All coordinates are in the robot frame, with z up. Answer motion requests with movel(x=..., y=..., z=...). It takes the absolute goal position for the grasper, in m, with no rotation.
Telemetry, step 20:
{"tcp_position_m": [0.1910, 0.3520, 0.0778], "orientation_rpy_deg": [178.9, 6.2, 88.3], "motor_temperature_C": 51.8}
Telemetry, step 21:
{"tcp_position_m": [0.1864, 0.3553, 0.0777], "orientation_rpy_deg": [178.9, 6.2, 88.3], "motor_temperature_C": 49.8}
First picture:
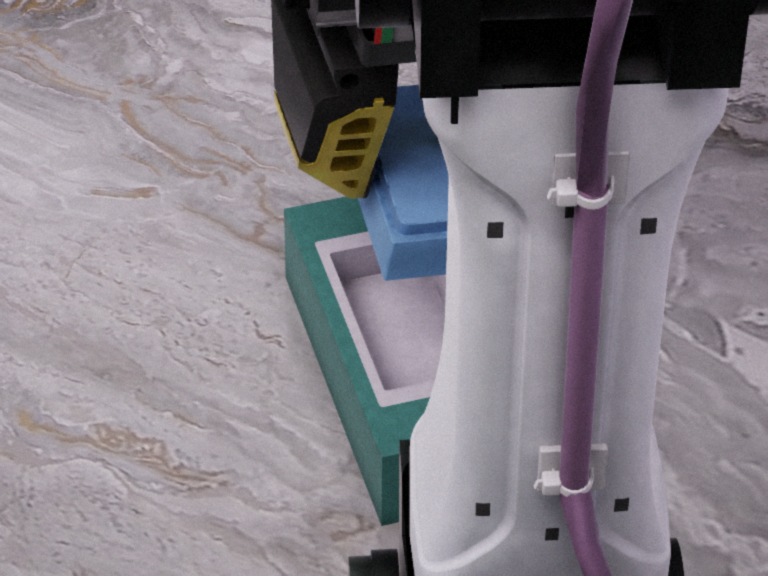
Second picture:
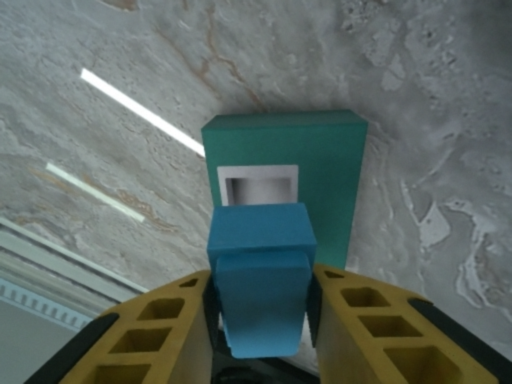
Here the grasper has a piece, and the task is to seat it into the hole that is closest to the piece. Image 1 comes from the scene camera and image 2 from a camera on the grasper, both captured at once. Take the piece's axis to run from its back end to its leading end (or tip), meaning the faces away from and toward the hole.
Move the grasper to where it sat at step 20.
movel(x=0.1910, y=0.3520, z=0.0778)

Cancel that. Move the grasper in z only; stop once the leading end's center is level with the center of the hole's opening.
movel(x=0.1864, y=0.3553, z=0.0392)
